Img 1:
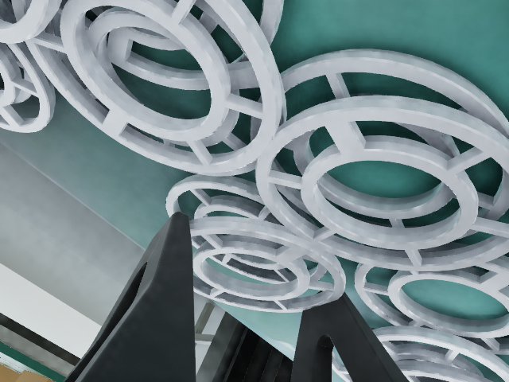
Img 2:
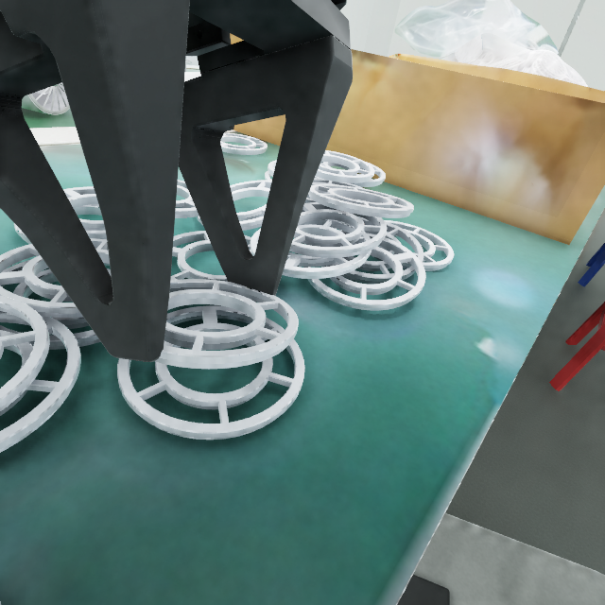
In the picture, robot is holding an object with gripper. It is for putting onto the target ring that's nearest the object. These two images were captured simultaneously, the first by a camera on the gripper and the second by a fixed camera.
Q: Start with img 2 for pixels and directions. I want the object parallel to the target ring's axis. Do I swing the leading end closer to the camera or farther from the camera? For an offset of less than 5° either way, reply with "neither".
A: Farther
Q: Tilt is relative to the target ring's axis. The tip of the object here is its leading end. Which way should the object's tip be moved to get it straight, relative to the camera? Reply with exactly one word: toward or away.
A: away
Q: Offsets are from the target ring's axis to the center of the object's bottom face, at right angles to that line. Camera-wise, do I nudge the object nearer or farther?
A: nearer
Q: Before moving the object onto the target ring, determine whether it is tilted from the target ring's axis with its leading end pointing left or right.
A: Left
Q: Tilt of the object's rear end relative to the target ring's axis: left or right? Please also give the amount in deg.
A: Right, 2°
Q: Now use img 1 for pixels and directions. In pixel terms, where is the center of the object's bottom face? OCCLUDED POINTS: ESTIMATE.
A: (252, 262)
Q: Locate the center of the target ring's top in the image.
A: (243, 239)
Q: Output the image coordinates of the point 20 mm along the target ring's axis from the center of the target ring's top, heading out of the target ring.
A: (215, 298)
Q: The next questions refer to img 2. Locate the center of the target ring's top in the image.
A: (216, 357)
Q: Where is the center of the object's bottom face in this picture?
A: (207, 323)
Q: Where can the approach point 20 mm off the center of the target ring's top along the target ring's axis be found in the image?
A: (218, 301)
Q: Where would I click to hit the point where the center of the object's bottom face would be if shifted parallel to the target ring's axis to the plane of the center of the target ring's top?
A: (206, 343)
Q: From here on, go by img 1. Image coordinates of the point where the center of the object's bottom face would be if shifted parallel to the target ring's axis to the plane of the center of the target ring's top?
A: (262, 241)
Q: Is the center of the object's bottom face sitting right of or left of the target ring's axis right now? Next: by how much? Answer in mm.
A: Right, 5 mm
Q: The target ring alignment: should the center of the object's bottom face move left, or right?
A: Left
